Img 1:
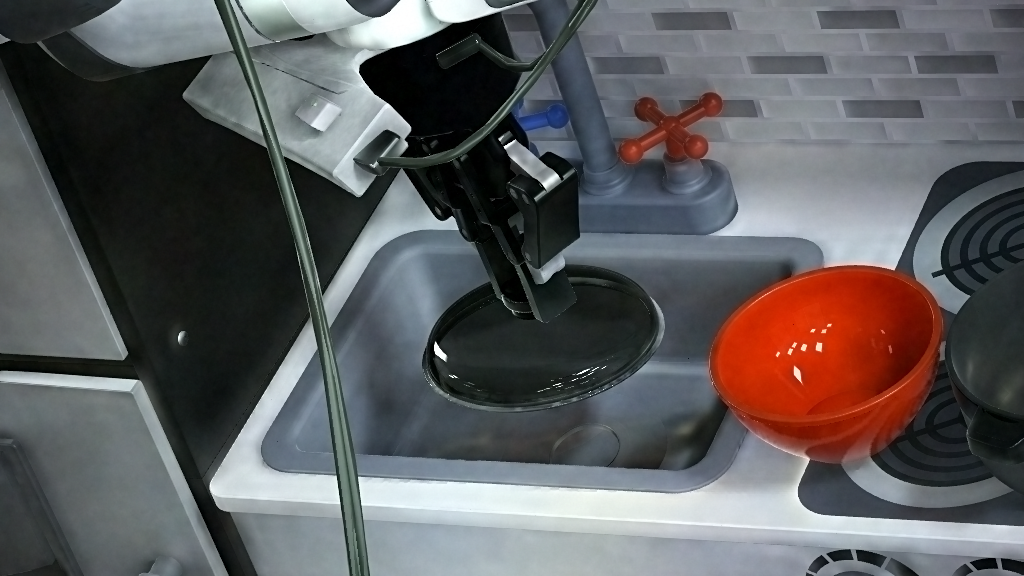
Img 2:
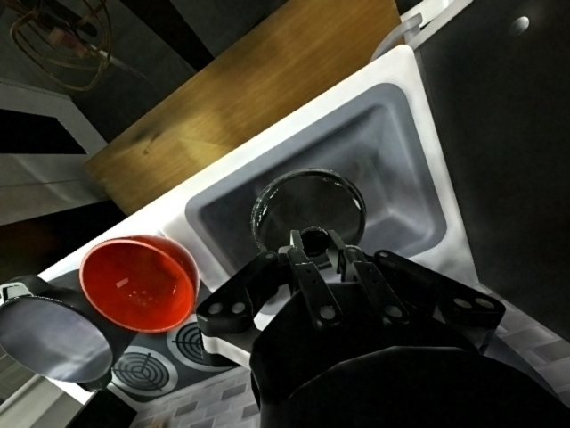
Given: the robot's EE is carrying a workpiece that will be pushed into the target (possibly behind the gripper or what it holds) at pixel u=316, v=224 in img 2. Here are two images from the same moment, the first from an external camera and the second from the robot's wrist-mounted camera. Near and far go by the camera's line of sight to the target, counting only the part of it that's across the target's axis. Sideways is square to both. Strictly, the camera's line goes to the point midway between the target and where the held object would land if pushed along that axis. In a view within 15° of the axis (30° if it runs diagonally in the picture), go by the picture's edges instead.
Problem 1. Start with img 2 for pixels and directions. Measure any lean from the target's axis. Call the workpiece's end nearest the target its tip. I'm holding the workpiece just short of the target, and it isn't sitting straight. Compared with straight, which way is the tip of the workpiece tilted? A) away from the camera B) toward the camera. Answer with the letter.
B
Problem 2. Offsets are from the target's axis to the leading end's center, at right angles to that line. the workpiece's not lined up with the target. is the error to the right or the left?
to the left
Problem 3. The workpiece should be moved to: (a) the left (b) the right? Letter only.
b
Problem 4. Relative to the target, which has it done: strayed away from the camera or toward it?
toward
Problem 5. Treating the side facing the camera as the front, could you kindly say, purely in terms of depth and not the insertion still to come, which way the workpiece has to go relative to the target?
Toward the back
